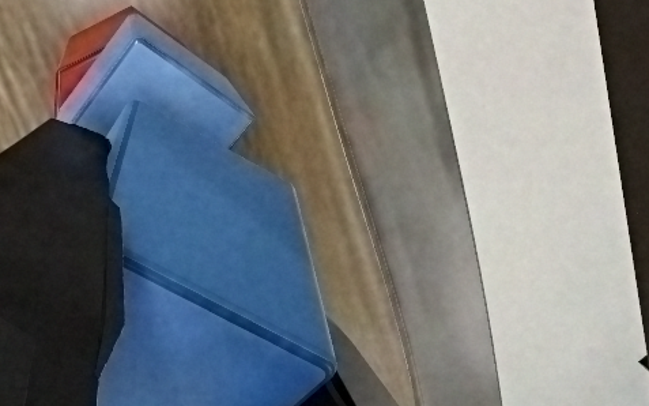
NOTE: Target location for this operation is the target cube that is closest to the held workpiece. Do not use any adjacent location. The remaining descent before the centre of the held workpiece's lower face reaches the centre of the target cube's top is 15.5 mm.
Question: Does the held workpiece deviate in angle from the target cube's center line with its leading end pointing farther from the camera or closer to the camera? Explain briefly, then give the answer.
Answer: Leading end at (167, 209)
20 mm back along its center line: (155, 314)
If it were straight, that would be at (185, 294)
The difference has a component of 17.0 px farther from the camera
At about 6.91 px/mm, that's 17.0 / 6.91 = 2.5 mm
Its tail end leans asin(2.5 / 20) = 7° that way, so its leading end points closer to the camera
Answer: closer
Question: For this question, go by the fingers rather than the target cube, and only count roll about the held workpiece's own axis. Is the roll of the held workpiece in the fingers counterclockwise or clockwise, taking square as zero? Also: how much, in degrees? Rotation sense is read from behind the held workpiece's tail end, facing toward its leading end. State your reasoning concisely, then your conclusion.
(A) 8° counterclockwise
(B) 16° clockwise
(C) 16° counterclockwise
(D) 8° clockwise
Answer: Across its leading end, its midline runs from (86, 166) to (246, 251)
Square in the fingers, that would run from (93, 157) to (238, 259)
So it's rolled about 8° counterclockwise
Answer: A
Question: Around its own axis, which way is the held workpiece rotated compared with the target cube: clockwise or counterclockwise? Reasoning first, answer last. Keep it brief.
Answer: Across its leading end, its midline runs from (86, 166) to (246, 251)
Matched to the target cube, that would run from (92, 158) to (239, 258)
So it's rolled about 7° counterclockwise
Answer: counterclockwise
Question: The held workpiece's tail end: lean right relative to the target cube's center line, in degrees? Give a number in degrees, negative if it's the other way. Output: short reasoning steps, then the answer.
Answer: Leading end at (167, 209)
20 mm back along its center line: (155, 314)
If it were straight, that would be at (185, 294)
The difference has a component of 33.3 px left
At about 8.13 px/mm, that's 33.3 / 8.13 = 4.1 mm
Its tail end leans asin(4.1 / 20) = 12° that way, so its leading end points right
Answer: -12
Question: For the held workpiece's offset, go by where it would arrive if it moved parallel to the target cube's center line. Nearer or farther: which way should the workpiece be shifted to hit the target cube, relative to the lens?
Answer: Nearer
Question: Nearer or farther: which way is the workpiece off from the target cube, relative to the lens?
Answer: Farther
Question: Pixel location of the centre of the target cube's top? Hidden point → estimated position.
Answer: (150, 140)
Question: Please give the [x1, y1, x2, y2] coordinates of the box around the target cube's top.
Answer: [40, 31, 258, 237]
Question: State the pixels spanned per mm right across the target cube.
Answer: 5.4
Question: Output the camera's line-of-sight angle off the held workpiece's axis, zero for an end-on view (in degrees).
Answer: 39
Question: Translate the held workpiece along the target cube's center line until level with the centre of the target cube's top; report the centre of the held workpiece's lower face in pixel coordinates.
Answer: (159, 167)
